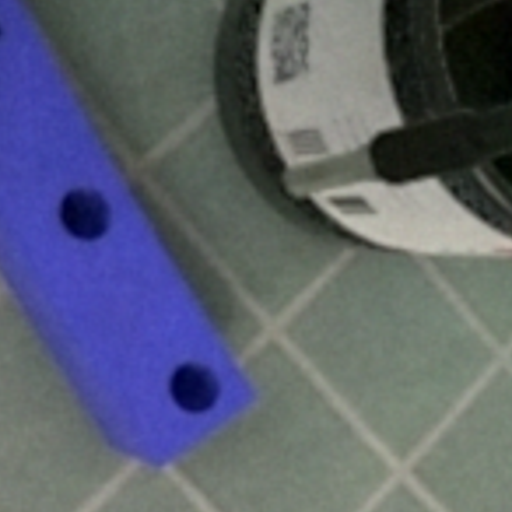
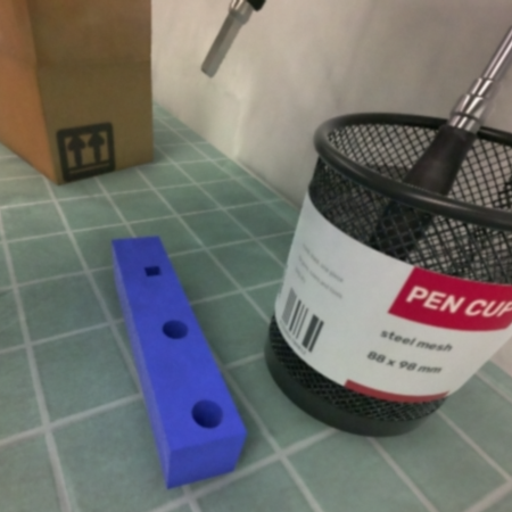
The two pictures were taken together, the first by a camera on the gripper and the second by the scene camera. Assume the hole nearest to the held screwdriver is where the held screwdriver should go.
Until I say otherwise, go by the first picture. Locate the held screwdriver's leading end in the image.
(291, 181)

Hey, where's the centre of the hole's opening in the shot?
(85, 213)

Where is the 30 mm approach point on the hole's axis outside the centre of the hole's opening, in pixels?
(140, 214)

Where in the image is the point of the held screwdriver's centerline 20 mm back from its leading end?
(408, 152)

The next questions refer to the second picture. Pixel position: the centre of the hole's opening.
(175, 329)

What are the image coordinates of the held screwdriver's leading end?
(206, 74)

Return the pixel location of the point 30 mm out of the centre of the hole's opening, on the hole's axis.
(179, 266)

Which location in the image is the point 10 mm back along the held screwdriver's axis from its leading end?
(230, 30)

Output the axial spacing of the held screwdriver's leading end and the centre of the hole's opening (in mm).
84.9 mm

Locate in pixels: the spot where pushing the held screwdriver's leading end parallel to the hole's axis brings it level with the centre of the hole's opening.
(183, 323)

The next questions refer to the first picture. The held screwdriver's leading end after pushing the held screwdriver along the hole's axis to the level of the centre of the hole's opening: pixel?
(96, 192)

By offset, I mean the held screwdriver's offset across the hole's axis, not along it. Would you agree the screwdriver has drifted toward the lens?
No

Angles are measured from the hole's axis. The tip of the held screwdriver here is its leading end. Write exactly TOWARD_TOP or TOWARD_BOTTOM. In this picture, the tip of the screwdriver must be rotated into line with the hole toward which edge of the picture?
TOWARD_TOP

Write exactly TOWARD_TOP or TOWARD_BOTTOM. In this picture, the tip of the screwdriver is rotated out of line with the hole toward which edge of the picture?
TOWARD_BOTTOM

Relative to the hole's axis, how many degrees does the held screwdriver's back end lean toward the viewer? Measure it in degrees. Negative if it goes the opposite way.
-26.5

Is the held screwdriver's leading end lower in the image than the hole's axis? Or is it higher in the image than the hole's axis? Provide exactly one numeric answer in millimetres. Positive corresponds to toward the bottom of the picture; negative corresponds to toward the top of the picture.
-4.2

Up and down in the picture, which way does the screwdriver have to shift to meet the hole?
Down

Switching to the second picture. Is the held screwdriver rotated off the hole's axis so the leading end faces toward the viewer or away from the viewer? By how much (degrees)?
Toward, 4.2°

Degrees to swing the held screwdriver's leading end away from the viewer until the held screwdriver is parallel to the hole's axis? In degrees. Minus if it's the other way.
4.2

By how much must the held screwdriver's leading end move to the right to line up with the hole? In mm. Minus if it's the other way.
-3.1

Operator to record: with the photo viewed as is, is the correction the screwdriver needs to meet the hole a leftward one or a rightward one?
Leftward
